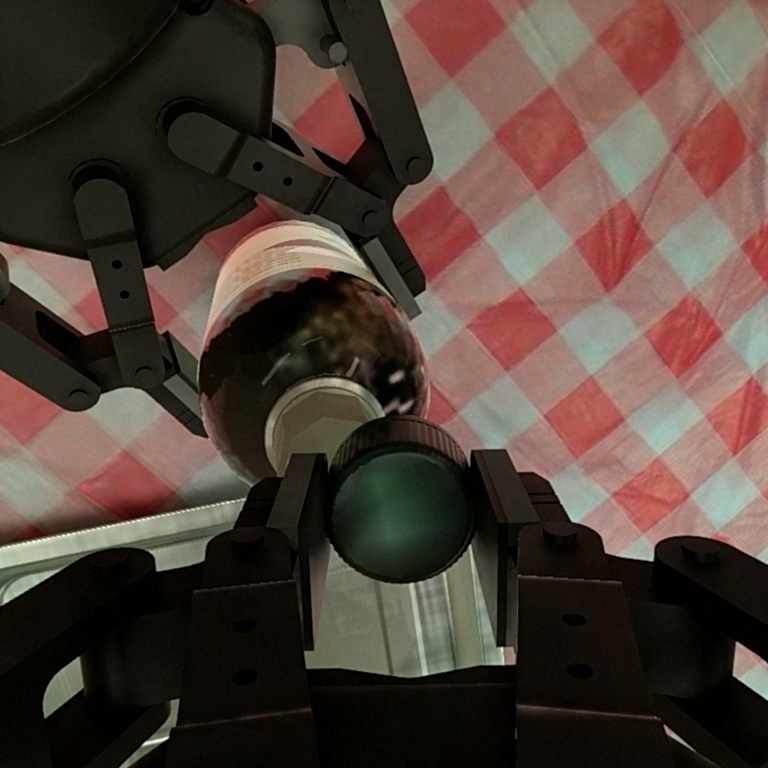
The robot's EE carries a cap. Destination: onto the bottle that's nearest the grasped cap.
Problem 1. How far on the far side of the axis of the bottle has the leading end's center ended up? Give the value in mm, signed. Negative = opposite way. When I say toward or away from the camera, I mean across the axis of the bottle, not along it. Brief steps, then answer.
Leading end at (399, 482), bottle at (333, 463)
Gap along the axis ≈ 8.3 mm
Pushed straight on, it lands at (392, 465)
Its miss has a component of 21.7 px farther from the camera
Scale that way ≈ 4.2 px/mm
Offset = 21.7 / 4.2 = 5.2 mm
So: 5.2

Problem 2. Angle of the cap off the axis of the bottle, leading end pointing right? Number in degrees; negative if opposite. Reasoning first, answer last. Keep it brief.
Leading end at (399, 482)
10 mm back along its center line: (400, 501)
If it were straight, that would be at (408, 503)
The difference has a component of 7.3 px left
At about 5.1 px/mm, that's 7.3 / 5.1 = 1.4 mm
Its back end leans asin(1.4 / 10) = 8° that way, so its leading end points right
So: 8

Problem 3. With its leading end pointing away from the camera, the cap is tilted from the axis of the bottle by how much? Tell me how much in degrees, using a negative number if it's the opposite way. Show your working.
If it were straight, the cap would be seen about 27° from end-on
It's seen about 23° from end-on
Its back end leans 27 - 23 = 4° closer to the camera, so its leading end points farther from the camera
So: 4

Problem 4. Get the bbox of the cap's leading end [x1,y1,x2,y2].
[328, 414, 470, 546]

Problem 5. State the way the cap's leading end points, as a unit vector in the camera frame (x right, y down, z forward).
[0.00, -0.27, 0.96]
